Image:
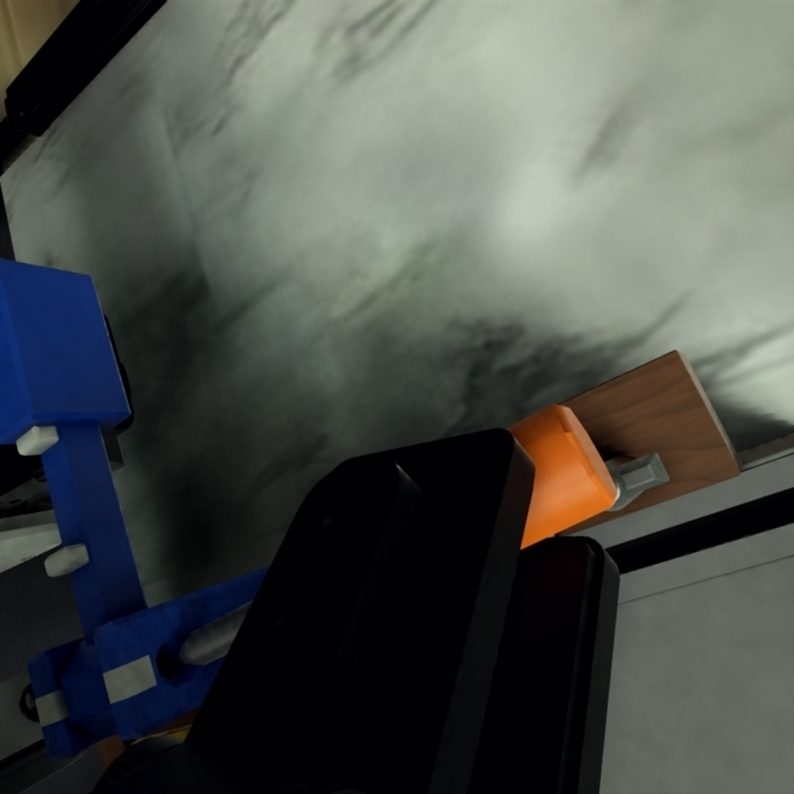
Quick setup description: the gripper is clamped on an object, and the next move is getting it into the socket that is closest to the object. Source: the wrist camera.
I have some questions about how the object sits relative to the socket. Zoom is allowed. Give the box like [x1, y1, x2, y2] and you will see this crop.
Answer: [140, 600, 260, 720]
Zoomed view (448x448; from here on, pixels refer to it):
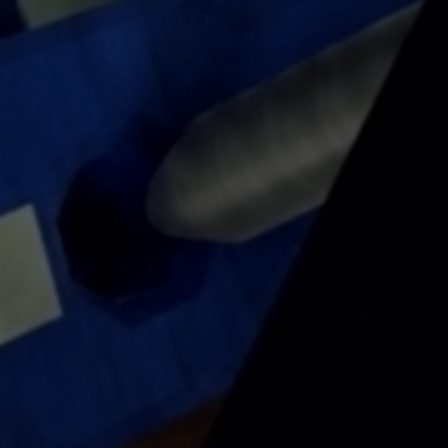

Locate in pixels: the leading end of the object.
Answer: [166, 205]

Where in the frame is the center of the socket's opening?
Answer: [136, 217]

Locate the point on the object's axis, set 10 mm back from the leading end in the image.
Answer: [319, 128]

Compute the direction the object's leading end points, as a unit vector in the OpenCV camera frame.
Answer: [-0.81, 0.49, 0.33]

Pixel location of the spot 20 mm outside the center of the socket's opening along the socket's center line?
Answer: [420, 117]

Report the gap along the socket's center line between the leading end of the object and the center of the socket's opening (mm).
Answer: 1.9 mm

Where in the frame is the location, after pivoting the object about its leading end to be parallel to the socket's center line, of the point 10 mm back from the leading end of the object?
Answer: [303, 156]

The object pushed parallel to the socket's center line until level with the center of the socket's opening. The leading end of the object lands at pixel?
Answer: [140, 214]

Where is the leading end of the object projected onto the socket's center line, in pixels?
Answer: [162, 208]

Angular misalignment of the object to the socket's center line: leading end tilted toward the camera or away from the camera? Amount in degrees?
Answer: toward, 7.5°

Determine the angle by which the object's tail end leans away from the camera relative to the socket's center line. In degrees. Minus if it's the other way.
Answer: 7.5

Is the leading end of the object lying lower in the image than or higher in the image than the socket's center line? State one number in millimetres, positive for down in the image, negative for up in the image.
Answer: -0.1

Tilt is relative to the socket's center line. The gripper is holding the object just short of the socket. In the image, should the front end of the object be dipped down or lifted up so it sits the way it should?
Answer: up

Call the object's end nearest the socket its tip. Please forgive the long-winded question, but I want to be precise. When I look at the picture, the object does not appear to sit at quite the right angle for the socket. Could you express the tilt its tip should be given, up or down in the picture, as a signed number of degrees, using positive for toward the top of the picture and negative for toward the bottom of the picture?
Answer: +5.3°
